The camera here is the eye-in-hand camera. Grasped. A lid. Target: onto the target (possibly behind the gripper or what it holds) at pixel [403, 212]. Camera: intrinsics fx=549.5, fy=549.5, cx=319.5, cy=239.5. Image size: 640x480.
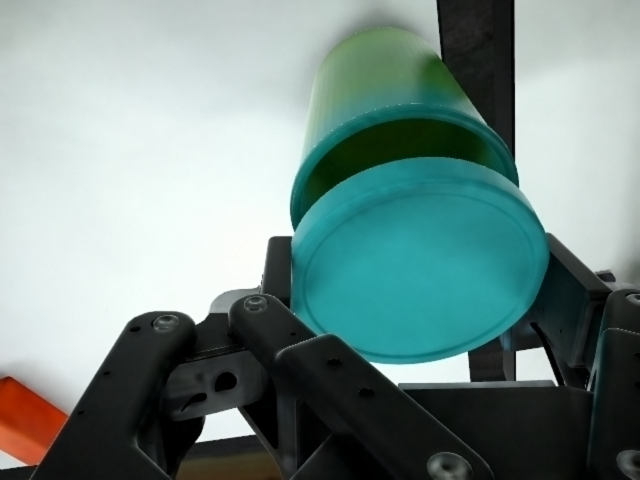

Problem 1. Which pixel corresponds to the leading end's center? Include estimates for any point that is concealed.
(411, 262)

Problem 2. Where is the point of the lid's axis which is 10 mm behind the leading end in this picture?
(417, 287)

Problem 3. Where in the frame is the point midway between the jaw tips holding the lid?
(404, 250)

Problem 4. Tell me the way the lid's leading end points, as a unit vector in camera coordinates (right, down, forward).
[-0.04, -0.65, 0.76]

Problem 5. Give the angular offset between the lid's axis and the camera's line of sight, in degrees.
45 deg

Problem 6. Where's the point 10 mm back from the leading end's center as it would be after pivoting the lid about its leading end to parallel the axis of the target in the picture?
(417, 287)

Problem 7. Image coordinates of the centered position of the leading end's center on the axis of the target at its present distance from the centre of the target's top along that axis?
(408, 235)

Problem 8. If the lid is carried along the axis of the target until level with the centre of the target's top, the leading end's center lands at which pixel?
(406, 238)

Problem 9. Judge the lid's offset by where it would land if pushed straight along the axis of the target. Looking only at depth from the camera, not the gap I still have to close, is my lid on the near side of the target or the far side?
It's on the far side.

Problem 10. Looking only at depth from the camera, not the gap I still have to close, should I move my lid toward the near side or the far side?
Toward the near side.

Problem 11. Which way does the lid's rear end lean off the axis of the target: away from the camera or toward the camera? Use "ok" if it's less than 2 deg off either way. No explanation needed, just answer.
ok
